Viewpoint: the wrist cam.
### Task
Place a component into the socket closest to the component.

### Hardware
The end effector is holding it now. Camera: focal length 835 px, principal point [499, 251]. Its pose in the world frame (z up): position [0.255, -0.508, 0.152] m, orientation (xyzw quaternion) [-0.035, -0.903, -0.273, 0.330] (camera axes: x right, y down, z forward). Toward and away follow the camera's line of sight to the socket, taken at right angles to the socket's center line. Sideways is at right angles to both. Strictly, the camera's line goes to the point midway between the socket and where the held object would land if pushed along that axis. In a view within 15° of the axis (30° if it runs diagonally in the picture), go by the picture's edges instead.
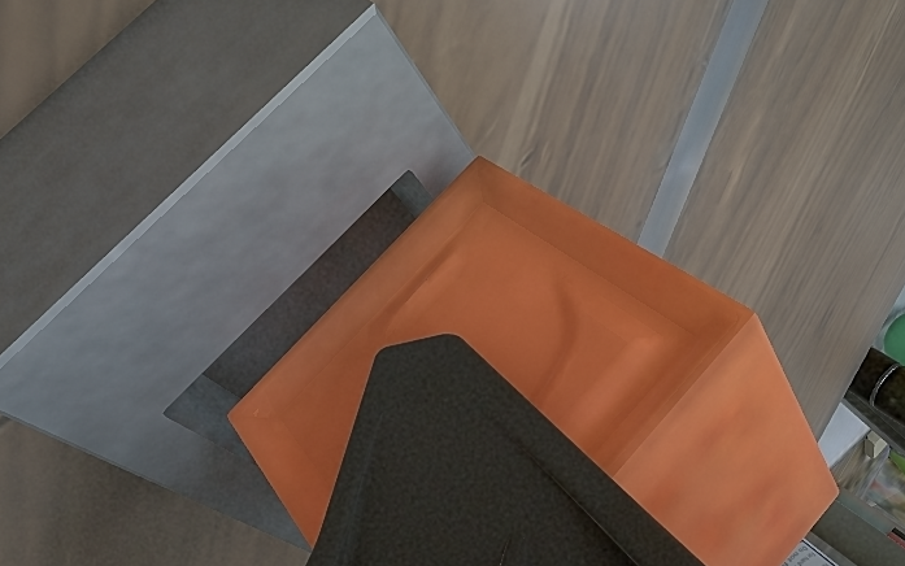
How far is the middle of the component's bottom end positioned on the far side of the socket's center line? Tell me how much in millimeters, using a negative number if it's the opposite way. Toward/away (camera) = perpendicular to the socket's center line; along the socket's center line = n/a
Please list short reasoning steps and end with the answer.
Leading end at [444, 364], socket at [374, 360]
Gap along the axis ≈ 15.9 mm
Pushed straight in, it lands at [395, 316]
Its miss has a component of 16.5 px towards the camera
Scale that way ≈ 3.58 px/mm
Offset = 16.5 / 3.58 = 4.6 mm
So: -4.6
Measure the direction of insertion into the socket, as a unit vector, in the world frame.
[0.00, 0.00, -1.00]
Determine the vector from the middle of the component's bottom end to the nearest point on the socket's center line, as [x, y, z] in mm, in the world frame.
[4.1, 8.6, 0.0]
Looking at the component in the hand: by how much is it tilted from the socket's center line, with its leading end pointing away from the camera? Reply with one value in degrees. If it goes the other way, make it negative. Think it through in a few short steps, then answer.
Leading end at [444, 364]
10 mm back along its center line: [477, 395]
If it were straight, that would be at [479, 398]
The difference has a component of 3.7 px towards the camera
At about 3.45 px/mm, that's 3.7 / 3.45 = 1.1 mm
Its rear end leans asin(1.1 / 10) = 6° that way, so its leading end points away from the camera
So: 6
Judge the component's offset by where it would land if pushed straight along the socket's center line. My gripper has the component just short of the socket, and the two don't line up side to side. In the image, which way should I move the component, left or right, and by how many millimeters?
Left, 8.3 mm
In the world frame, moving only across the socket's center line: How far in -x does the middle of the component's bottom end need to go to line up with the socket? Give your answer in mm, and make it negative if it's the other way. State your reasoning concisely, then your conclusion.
Move right ≈ -8.3 mm, along [-0.81, -0.58, 0.00]
Move away from the camera ≈ 4.6 mm, along [-0.58, 0.81, 0.00]
x: -8.3 × -0.81 + 4.6 × -0.58 = 4.1 mm
So: -4.1
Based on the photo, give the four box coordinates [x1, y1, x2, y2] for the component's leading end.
[223, 152, 605, 537]
